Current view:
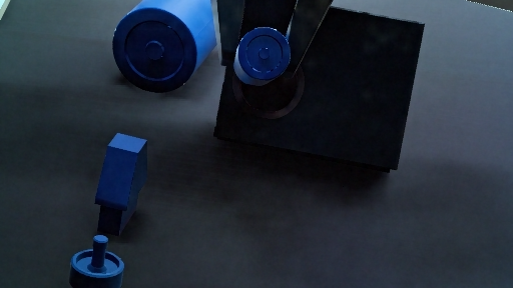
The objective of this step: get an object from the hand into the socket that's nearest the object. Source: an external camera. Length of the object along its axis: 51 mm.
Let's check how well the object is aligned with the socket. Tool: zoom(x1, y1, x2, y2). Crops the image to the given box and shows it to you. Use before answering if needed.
zoom(170, 0, 340, 170)
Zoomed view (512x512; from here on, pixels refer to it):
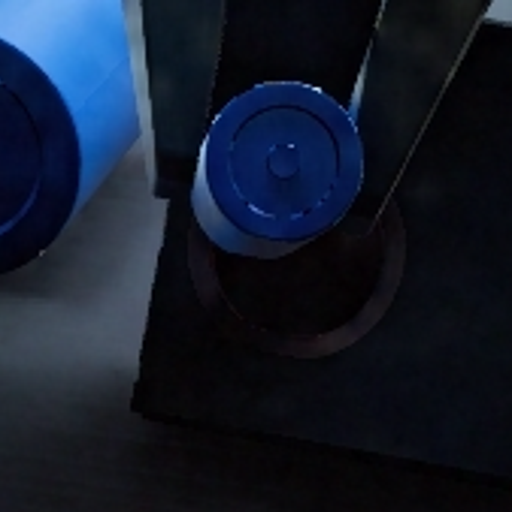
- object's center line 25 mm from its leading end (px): (271, 177)
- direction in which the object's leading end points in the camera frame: [-0.04, -0.02, 1.00]

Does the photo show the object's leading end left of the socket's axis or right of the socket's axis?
left

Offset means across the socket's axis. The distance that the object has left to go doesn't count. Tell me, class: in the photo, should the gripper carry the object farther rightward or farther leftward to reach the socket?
It should carry it farther rightward.
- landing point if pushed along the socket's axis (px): (264, 194)
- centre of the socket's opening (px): (296, 249)
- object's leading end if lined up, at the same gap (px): (293, 246)

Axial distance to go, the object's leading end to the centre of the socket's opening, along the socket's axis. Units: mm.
Hard to tell when looking along the axis: about 0 to 32 mm. A side view would help.

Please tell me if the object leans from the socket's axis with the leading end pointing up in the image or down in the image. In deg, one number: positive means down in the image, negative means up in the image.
1

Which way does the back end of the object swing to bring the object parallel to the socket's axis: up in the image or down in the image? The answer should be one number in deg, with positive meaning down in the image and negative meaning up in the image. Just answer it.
1
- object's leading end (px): (259, 189)

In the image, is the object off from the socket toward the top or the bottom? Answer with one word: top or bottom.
top

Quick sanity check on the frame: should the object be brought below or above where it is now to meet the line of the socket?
Below

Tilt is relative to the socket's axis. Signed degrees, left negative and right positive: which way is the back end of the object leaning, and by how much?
+4°
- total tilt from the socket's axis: 4°
